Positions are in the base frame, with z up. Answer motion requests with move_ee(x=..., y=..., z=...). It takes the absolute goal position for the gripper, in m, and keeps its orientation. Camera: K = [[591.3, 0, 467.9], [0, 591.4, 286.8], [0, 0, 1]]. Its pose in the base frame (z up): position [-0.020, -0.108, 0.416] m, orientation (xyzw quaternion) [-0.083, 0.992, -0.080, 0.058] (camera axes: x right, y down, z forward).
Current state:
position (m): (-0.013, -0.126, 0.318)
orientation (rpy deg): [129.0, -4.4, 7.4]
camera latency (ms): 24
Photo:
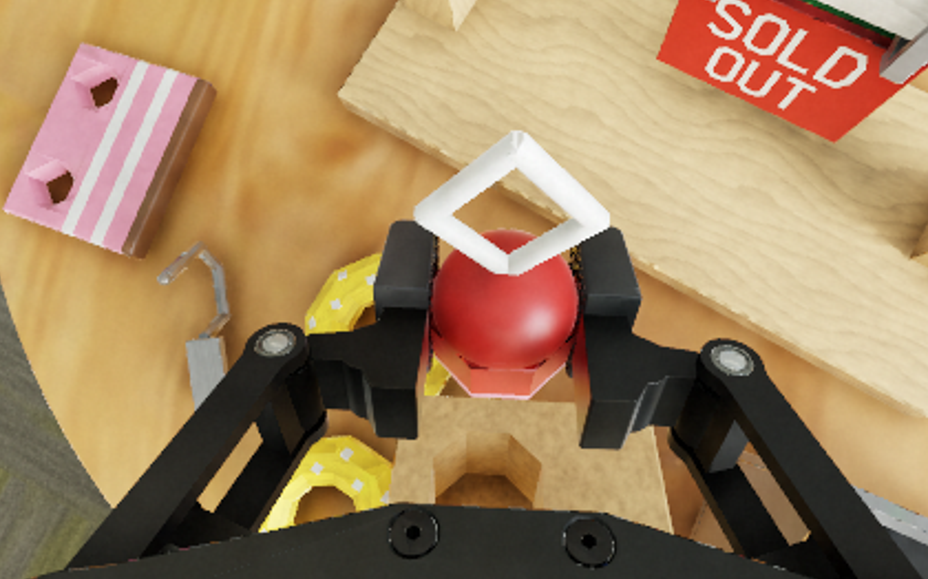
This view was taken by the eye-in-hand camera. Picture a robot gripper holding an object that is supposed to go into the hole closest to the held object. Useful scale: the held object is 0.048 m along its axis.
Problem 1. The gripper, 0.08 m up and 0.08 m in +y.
move_ee(x=-0.013, y=-0.046, z=0.398)
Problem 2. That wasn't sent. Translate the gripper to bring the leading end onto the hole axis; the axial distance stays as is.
move_ee(x=-0.013, y=-0.119, z=0.323)
